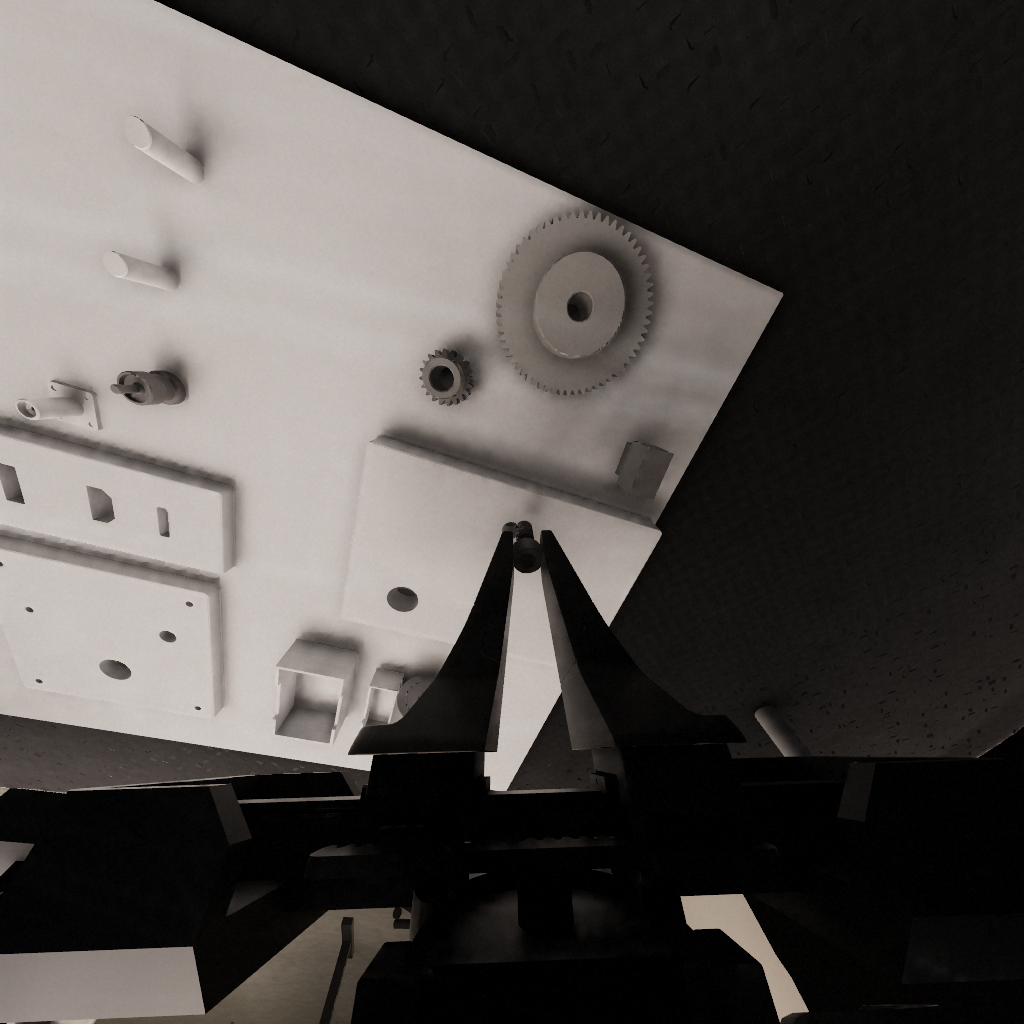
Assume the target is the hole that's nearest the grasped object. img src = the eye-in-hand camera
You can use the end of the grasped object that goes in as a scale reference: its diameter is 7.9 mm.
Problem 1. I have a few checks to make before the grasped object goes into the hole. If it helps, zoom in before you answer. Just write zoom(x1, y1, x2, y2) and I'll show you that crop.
zoom(460, 480, 560, 580)
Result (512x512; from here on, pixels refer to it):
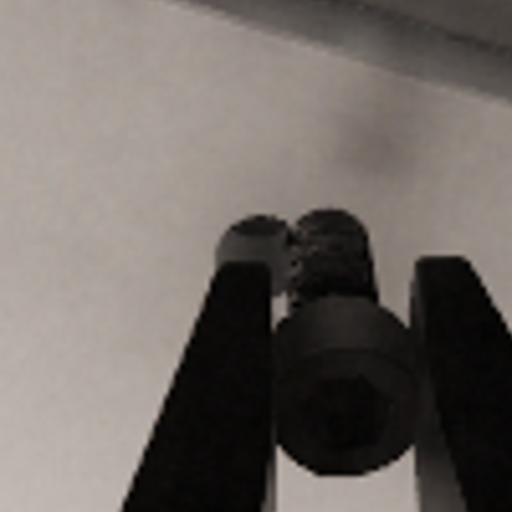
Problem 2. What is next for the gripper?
Shift the grasped object 6.3 mm left and 4.7 mm farther from the camera. Then guide it straight in.
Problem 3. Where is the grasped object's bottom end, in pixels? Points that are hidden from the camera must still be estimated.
(326, 242)
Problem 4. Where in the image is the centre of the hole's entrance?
(261, 258)
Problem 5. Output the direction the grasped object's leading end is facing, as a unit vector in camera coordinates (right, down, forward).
[-0.02, -0.42, 0.91]
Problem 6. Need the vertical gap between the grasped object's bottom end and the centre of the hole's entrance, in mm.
7.4 mm
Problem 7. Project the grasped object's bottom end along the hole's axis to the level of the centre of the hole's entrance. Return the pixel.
(321, 209)
